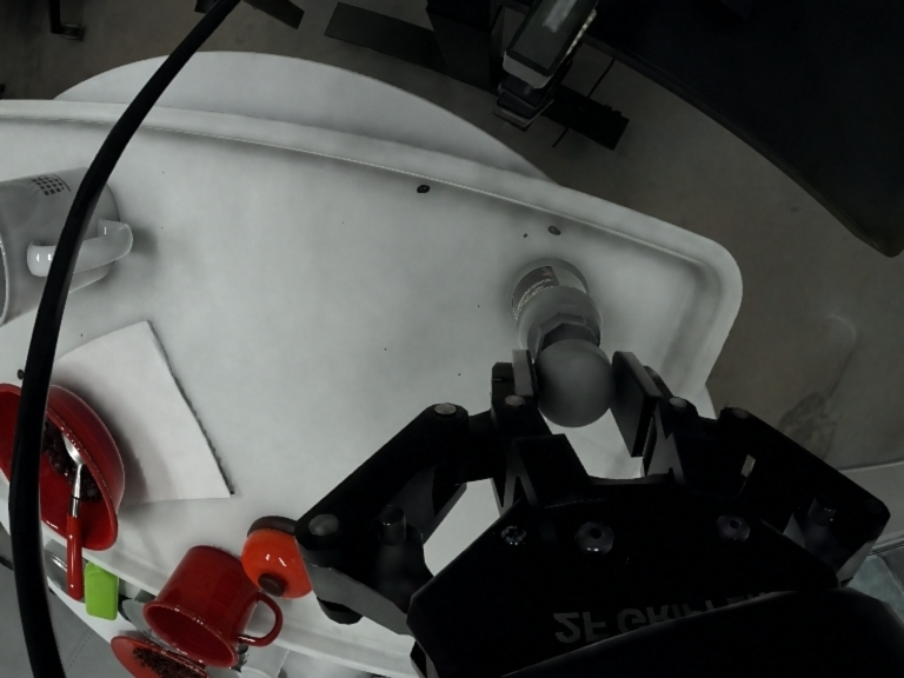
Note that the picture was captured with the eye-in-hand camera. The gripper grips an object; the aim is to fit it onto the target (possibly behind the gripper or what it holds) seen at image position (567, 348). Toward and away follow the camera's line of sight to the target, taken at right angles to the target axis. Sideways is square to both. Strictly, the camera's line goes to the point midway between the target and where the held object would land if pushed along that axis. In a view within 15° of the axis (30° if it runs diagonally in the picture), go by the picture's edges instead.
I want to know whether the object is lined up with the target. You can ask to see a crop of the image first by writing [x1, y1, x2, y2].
[510, 290, 660, 440]
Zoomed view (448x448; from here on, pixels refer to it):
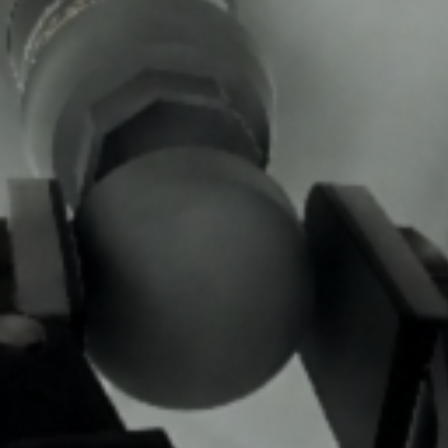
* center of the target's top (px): x=171, y=174
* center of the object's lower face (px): x=183, y=271
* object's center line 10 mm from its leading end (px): x=197, y=300
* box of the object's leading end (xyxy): [56, 147, 307, 387]
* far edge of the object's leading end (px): x=221, y=379
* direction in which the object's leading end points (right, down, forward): [0.07, -0.25, 0.97]
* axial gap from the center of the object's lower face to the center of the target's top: 2.16 cm
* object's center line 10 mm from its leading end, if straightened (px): x=196, y=311
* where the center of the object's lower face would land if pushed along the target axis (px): x=158, y=197
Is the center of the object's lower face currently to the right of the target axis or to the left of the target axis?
left
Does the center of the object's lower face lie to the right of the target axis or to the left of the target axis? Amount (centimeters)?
0.27 cm left
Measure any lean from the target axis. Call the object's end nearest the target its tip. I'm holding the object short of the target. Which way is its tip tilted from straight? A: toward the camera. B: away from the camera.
B
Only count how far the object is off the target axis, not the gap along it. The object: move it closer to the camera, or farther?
Closer
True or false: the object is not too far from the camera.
False
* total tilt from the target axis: 8 deg
